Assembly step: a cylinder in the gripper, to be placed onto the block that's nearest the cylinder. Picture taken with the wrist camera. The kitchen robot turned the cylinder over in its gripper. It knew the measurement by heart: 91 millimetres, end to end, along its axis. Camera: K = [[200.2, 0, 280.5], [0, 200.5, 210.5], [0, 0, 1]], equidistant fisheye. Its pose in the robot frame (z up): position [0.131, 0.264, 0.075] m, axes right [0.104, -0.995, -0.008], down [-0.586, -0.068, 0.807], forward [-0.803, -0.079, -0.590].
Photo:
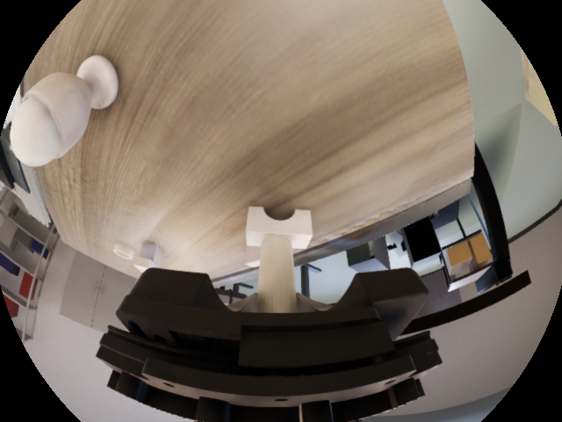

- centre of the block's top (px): (278, 241)
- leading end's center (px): (276, 246)
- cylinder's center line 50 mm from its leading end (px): (276, 292)
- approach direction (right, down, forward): [0.01, -0.81, 0.59]
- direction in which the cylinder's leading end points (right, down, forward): [-0.02, -0.62, 0.78]
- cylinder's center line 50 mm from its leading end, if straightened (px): (275, 298)
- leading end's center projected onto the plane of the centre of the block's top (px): (276, 241)
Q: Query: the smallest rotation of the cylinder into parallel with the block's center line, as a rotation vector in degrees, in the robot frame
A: [0, -15, 0]
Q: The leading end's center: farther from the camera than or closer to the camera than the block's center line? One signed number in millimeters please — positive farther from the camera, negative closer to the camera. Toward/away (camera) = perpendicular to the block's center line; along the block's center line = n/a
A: +0.1
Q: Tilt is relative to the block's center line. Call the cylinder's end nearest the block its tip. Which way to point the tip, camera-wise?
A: Toward the camera.
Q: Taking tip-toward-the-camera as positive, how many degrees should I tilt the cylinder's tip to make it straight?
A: 15 degrees
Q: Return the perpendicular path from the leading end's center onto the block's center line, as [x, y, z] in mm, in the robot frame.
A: [0.2, -1.5, 0.0]
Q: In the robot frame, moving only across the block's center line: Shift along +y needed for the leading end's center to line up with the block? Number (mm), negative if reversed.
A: -1.5
